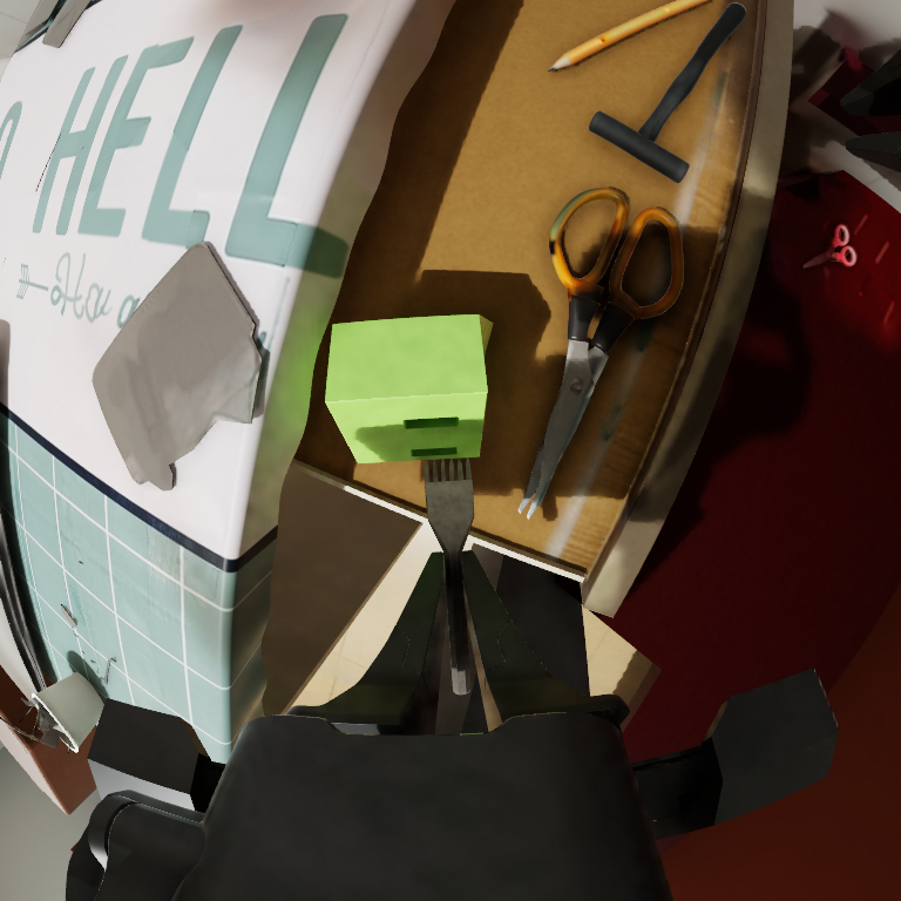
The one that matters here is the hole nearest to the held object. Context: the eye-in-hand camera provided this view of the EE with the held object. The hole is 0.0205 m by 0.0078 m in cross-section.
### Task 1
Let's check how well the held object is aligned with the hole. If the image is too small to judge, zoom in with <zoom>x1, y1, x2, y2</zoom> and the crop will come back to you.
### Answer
<zoom>310, 260, 630, 580</zoom>
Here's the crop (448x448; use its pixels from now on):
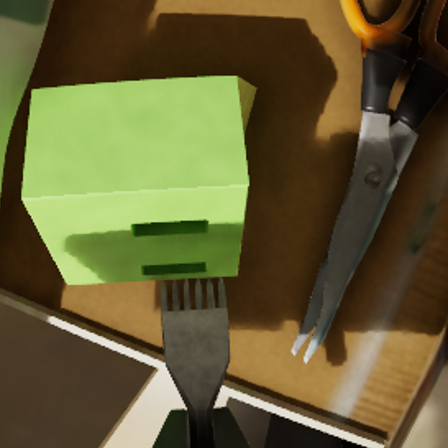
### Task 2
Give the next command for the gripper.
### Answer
Swing the held object's tail end 18 degrees closer to the camera, pivoting on its leading end. Turn it 3 degrees counterclockwise, as seen from its tail end. Shift the held object 5 mm left. Then guide it straight in.
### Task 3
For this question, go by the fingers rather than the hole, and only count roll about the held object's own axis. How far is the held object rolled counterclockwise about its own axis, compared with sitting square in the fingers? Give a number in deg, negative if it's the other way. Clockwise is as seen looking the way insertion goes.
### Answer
-5
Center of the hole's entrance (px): (169, 228)
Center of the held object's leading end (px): (192, 278)
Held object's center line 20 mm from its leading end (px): (196, 357)
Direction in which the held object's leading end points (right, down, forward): [-0.06, -0.99, 0.08]
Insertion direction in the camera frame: [-0.06, -0.92, 0.39]
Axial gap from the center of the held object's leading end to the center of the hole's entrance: 15 mm
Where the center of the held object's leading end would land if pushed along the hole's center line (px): (189, 226)
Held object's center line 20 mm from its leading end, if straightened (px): (196, 355)
